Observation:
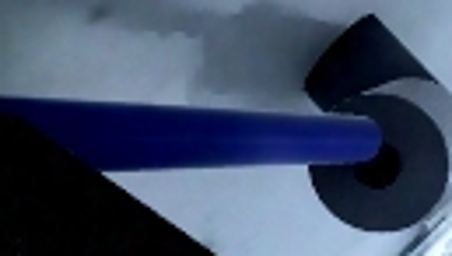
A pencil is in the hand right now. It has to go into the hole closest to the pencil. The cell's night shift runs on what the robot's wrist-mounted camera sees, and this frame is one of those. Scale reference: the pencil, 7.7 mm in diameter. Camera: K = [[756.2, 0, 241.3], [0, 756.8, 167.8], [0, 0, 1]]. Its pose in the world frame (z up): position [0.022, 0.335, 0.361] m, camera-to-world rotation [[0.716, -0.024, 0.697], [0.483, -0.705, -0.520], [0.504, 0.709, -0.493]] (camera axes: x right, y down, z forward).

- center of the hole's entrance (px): x=376, y=164
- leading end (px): x=367, y=139
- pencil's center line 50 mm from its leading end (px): x=155, y=137
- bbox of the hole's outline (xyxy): [352, 140, 400, 188]
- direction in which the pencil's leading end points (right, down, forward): [0.62, -0.03, 0.79]
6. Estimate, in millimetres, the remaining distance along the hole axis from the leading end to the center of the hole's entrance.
Can't tell exactly from nearly end-on: about 1 to 15 mm. A look from the side would settle it.
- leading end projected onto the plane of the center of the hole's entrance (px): x=372, y=135
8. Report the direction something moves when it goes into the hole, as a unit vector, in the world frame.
[0.90, -0.18, -0.40]
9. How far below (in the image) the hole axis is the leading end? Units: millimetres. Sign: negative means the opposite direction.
-5
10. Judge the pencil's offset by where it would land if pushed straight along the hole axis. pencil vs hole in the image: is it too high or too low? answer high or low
high
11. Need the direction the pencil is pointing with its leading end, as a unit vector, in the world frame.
[0.99, -0.09, -0.10]
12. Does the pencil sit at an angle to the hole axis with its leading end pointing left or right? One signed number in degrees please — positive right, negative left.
17
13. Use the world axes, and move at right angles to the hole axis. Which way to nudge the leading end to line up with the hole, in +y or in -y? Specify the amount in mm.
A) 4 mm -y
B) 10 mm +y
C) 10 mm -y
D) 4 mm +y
A
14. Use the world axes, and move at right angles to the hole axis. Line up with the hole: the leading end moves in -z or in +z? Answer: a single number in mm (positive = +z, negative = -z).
4
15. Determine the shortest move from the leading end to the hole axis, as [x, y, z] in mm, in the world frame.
[0.9, -3.6, 3.6]
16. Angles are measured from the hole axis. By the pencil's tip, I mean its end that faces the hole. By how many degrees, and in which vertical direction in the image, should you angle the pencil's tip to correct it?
7° up
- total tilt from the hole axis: 19°
